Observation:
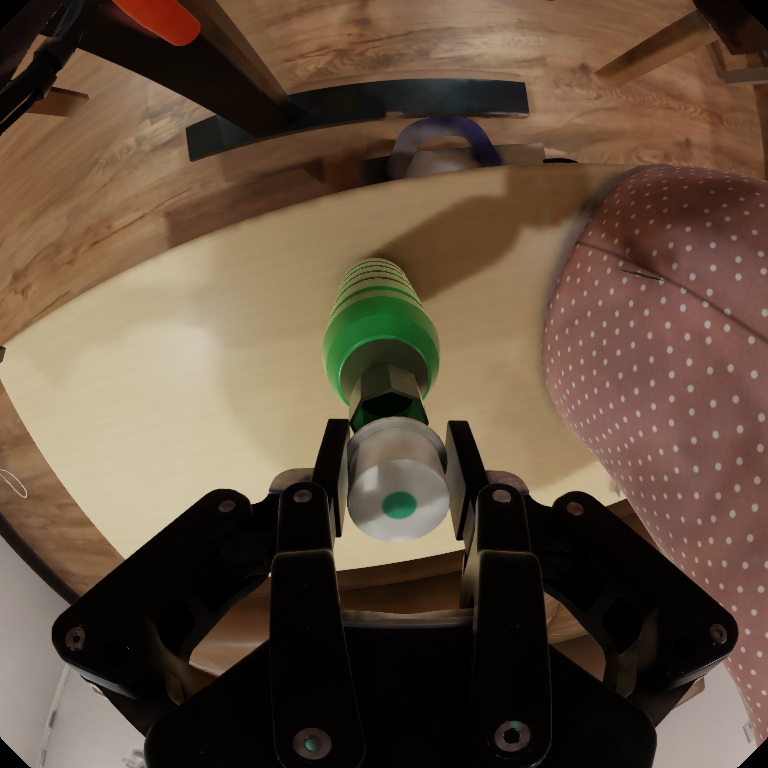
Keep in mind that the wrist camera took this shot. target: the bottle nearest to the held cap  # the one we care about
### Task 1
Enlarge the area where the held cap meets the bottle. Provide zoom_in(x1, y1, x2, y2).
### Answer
zoom_in(300, 340, 500, 540)
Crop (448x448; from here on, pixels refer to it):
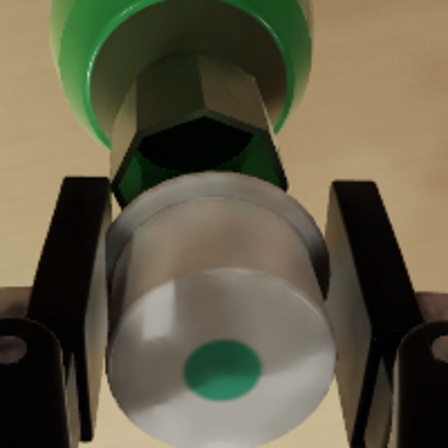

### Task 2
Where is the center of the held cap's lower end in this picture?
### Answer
(212, 278)

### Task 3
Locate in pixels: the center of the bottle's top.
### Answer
(199, 188)

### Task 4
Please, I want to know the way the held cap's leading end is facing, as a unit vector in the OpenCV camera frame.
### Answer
[-0.04, -0.31, 0.95]

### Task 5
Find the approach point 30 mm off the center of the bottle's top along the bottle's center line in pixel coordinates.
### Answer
(215, 314)

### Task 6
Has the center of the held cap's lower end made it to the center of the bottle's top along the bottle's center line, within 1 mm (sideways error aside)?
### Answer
No

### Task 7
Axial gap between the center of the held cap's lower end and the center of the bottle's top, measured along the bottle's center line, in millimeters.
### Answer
14.6 mm

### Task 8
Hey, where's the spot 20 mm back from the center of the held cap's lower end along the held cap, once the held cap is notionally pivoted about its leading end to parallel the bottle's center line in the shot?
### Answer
(224, 374)

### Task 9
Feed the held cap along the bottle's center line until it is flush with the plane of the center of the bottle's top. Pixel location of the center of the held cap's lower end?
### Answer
(205, 221)

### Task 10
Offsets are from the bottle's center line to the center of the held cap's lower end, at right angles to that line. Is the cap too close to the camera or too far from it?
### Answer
Too far

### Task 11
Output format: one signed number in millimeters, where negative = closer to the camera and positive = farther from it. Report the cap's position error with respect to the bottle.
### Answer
6.9

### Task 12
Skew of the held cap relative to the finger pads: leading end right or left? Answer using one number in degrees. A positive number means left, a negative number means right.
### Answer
+2

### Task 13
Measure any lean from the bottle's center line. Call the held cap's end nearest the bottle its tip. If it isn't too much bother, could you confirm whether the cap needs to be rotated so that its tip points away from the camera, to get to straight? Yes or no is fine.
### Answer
No

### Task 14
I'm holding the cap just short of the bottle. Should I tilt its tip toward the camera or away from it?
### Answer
Toward the camera.
